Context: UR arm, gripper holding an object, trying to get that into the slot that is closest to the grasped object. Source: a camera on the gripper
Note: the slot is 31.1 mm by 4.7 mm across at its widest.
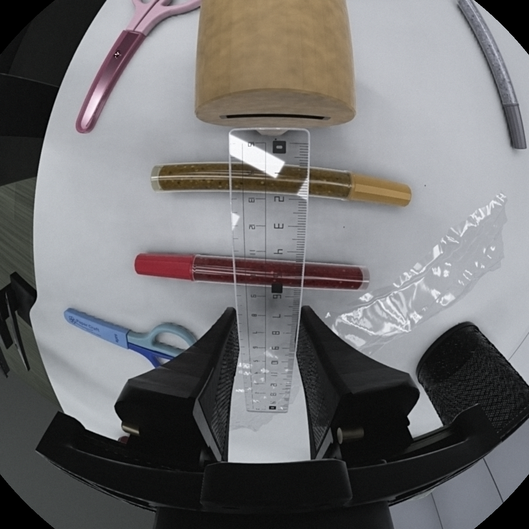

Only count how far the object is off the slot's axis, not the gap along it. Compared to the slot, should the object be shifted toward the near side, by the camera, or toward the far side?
Toward the near side, 7.1 mm.

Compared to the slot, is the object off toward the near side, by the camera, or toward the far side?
Toward the far side, 7.1 mm.

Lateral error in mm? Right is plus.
-2.1 mm

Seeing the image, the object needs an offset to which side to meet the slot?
The right
